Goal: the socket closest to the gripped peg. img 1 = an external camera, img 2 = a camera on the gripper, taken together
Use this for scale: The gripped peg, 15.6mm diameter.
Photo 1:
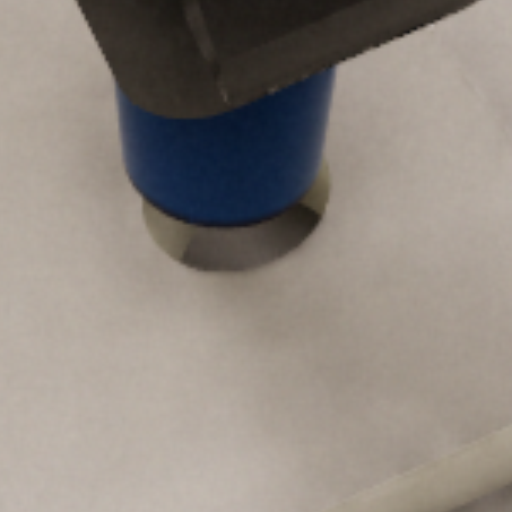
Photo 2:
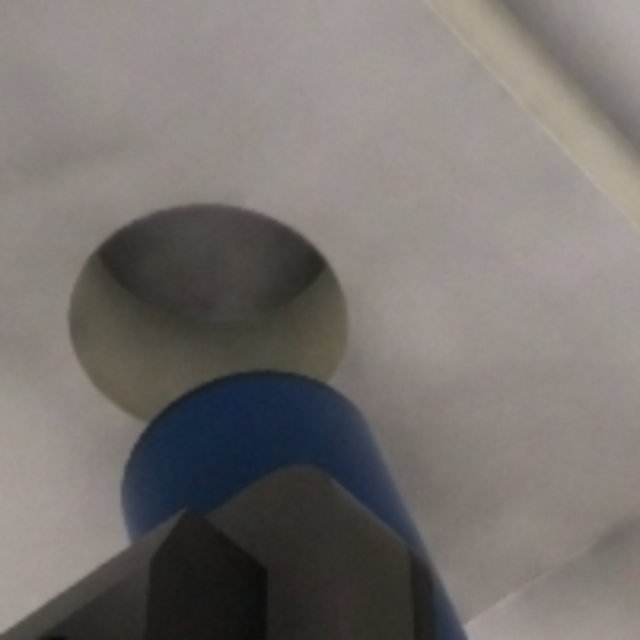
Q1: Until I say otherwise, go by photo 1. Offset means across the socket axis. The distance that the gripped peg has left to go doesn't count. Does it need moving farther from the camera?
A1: Yes.
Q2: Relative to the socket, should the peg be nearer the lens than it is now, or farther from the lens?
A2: Farther
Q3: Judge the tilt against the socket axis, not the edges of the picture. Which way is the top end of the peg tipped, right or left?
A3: It's tipped right.
